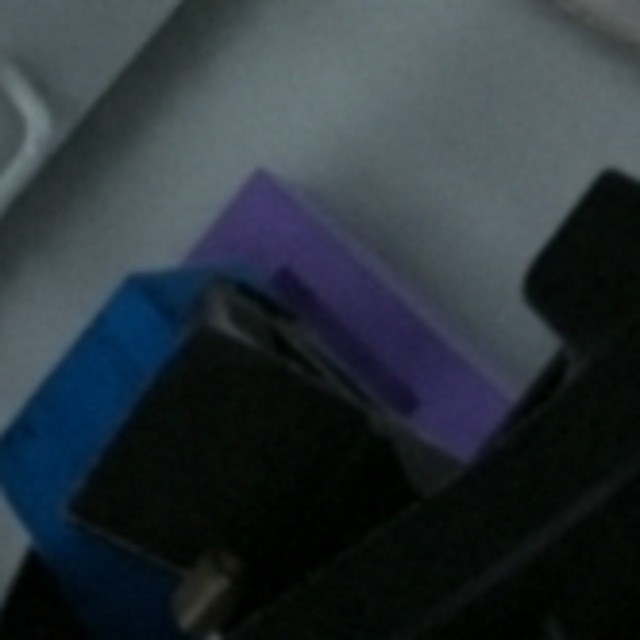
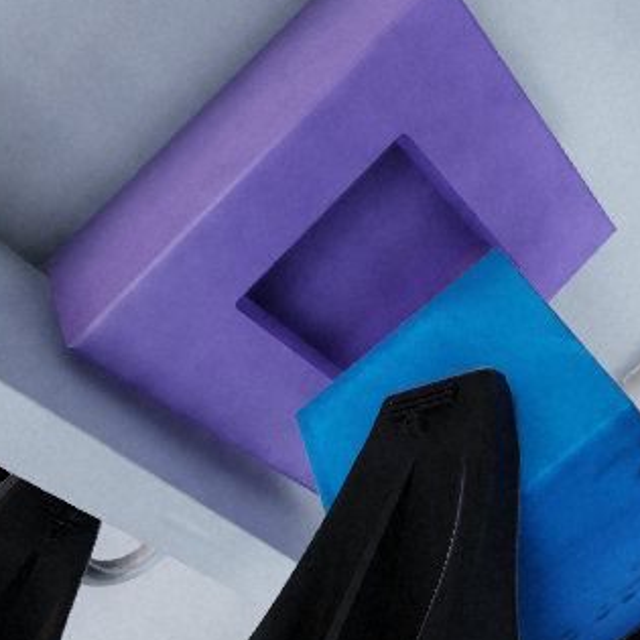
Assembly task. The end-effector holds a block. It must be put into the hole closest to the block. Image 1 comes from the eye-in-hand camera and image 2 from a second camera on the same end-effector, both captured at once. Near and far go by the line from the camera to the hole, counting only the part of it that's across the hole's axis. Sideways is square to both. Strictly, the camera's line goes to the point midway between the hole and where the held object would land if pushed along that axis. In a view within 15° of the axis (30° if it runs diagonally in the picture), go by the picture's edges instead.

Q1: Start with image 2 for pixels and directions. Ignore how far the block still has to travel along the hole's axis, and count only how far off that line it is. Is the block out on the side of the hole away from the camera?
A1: Yes
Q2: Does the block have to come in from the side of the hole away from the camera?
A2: Yes
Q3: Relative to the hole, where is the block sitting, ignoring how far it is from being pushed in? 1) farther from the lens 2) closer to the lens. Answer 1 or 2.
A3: 1
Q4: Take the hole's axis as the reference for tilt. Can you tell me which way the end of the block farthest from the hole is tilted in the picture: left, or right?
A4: Left
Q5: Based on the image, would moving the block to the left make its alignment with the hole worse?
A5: Yes
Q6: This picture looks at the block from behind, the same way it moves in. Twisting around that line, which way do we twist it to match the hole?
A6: Counterclockwise.
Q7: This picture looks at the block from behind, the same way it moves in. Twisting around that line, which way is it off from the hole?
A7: Clockwise.
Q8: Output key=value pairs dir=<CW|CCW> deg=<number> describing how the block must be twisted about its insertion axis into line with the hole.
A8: dir=CCW deg=2
